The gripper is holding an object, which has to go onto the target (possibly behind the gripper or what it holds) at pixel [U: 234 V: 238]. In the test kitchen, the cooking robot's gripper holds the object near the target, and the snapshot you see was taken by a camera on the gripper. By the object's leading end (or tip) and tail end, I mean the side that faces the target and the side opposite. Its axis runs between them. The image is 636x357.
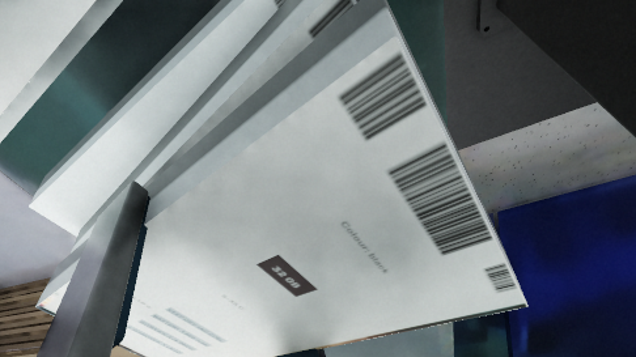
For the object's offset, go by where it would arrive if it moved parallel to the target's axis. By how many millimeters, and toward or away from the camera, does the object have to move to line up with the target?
4.1 mm away from the camera.
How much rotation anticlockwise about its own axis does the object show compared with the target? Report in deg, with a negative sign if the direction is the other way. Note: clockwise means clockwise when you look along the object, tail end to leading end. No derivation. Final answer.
-2
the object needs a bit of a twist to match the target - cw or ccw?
ccw
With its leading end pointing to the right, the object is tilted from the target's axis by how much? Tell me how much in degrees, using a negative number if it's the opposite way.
+6
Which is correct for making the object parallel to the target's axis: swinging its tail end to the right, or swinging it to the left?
Right
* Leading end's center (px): [235, 255]
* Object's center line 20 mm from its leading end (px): [228, 297]
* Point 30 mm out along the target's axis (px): [231, 297]
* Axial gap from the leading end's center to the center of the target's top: 12.7 mm
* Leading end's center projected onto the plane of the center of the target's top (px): [236, 232]
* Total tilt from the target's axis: 6 degrees
